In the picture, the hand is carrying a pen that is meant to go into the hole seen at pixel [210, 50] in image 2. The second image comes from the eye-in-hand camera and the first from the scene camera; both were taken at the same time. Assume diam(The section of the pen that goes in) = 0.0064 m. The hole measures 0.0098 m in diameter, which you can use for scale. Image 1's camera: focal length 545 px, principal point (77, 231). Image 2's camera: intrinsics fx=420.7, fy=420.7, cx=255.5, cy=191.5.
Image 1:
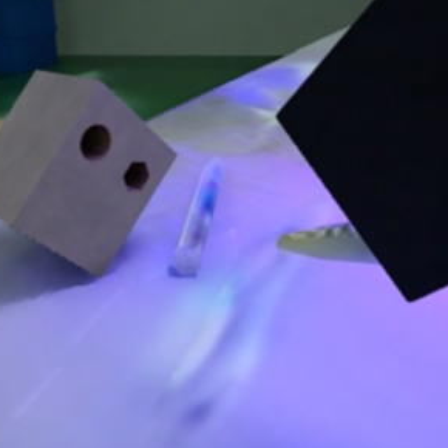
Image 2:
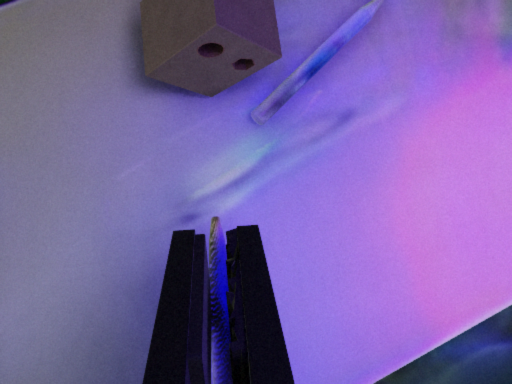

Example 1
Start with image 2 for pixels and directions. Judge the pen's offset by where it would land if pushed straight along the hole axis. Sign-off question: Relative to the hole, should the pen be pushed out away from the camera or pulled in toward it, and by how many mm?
In toward the camera, 4.9 mm
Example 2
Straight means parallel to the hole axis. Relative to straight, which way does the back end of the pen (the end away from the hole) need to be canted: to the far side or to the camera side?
Far side
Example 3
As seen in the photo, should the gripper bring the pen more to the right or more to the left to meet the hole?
It should bring it more to the right.
